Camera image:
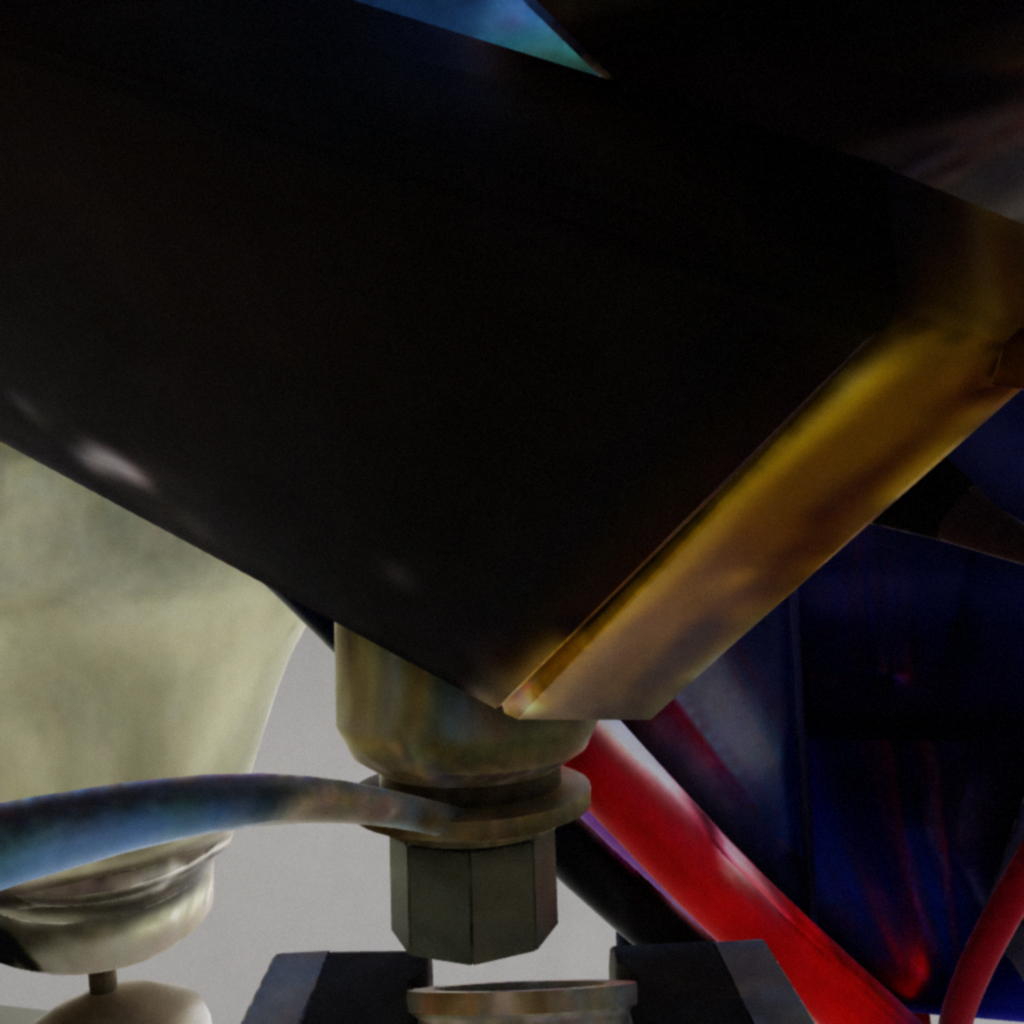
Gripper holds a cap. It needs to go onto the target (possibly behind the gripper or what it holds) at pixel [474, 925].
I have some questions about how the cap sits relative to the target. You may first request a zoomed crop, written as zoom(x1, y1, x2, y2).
zoom(320, 614, 730, 1024)
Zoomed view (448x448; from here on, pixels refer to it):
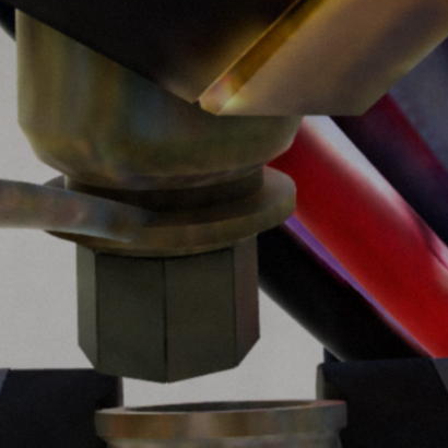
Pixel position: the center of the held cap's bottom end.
(220, 405)
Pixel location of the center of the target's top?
(169, 340)
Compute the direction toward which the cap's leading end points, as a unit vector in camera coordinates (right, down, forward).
[-0.03, -0.89, 0.45]
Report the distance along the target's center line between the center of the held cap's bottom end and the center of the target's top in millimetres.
6.2 mm
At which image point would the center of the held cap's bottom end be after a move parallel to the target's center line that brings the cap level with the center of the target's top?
(218, 324)
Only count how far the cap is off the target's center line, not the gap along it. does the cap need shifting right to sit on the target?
no
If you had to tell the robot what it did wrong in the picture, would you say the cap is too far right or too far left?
I'd say it's too far right.
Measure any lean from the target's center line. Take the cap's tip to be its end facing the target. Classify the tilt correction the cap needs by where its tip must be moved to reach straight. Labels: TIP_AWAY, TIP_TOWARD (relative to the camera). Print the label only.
TIP_TOWARD
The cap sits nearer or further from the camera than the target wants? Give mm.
Further, 2.6 mm.
